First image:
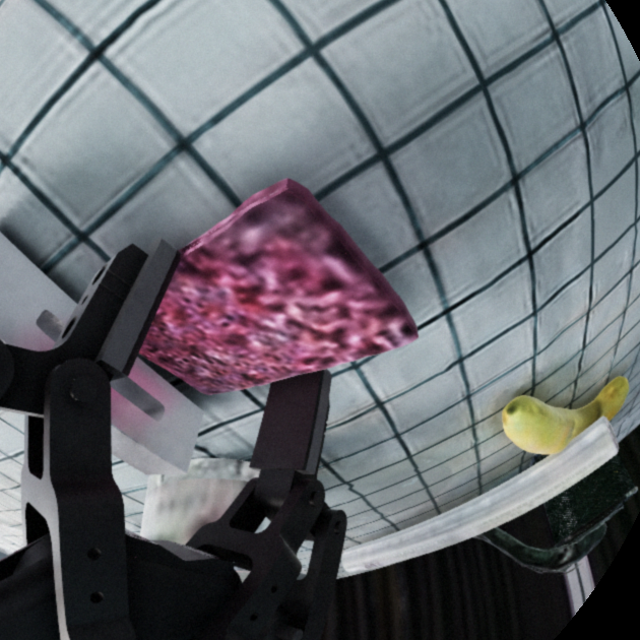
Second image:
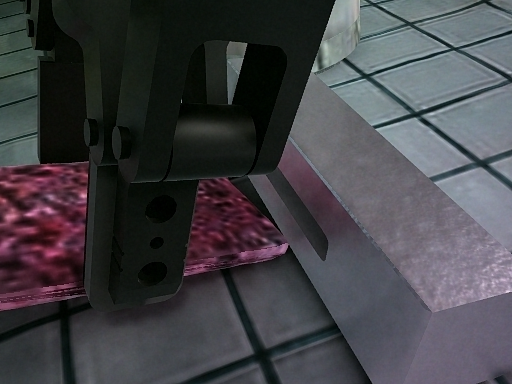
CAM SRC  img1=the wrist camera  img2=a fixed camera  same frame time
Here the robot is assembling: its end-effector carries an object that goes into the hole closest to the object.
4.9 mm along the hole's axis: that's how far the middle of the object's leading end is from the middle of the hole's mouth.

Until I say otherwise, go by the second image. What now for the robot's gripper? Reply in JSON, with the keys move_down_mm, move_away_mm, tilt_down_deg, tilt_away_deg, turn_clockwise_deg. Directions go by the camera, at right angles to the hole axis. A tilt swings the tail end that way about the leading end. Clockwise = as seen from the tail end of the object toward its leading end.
{"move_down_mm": -3.2, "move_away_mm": -21.2, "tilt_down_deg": 2, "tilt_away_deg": 11, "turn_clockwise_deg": 4}
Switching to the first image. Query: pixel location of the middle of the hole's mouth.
(105, 370)
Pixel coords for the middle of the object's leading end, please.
(154, 359)
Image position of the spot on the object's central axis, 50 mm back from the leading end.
(243, 325)
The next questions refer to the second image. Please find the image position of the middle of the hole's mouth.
(278, 181)
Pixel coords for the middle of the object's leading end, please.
(244, 197)
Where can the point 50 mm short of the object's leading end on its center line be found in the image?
(89, 215)
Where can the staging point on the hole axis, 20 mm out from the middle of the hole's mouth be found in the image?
(213, 191)
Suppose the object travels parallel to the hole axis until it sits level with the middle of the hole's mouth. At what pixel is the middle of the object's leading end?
(257, 195)
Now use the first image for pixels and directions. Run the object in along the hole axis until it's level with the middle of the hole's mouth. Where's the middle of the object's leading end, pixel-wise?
(146, 361)
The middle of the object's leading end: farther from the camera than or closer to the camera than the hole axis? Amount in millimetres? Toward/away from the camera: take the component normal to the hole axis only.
Farther, 21.4 mm
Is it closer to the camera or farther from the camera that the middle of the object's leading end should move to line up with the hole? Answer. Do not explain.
Closer
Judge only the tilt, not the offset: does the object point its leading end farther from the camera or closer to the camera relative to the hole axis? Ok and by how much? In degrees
Farther, 11.1 deg
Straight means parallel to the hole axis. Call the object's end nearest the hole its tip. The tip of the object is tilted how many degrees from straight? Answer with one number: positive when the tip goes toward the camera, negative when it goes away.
-11.1°
